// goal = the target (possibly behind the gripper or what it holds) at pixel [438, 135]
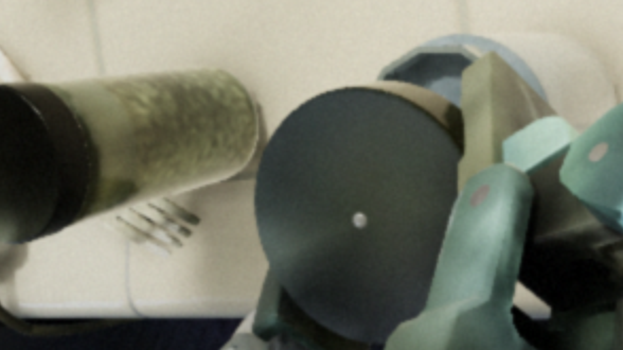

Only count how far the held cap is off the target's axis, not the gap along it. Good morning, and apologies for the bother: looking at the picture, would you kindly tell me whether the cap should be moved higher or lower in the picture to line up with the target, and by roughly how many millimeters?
Higher, by 9.6 mm
